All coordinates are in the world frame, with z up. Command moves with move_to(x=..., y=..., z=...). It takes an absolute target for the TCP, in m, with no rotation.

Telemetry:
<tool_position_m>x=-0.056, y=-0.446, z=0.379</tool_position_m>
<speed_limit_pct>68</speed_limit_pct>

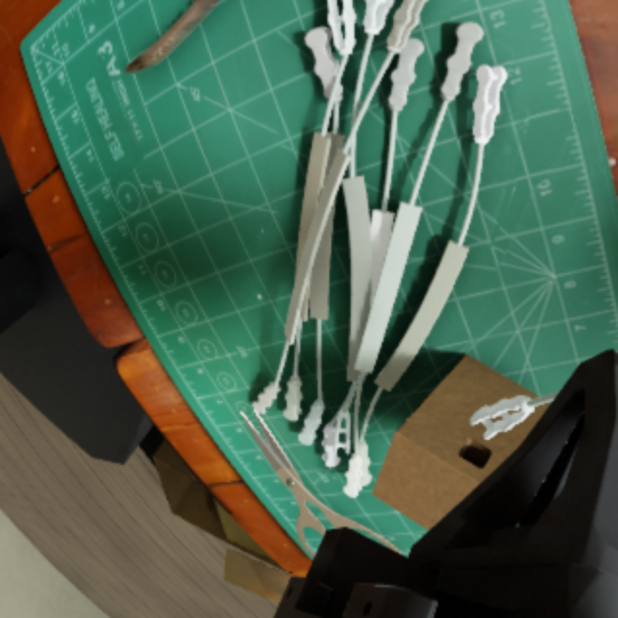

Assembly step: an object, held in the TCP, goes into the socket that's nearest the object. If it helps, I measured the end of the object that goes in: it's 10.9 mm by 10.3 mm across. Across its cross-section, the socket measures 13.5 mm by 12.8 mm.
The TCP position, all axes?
x=-0.056, y=-0.446, z=0.379
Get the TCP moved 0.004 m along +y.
move_to(x=-0.056, y=-0.442, z=0.379)
